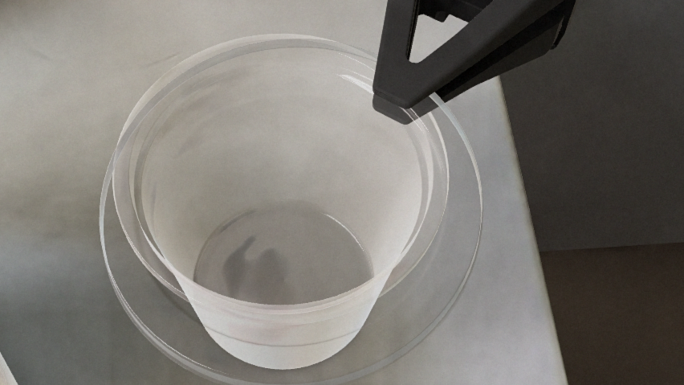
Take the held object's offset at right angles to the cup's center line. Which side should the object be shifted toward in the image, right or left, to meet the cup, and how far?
Left, 3.0 mm
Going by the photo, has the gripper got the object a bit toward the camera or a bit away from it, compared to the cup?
A bit toward the camera, 22.4 mm.
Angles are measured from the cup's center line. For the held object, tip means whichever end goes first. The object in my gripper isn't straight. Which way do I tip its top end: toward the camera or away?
Away from the camera.
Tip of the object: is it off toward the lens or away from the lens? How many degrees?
Away from the lens, 3°
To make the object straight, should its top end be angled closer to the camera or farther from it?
It should be angled farther from the camera.
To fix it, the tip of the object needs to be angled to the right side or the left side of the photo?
It needs to be angled to the left side.
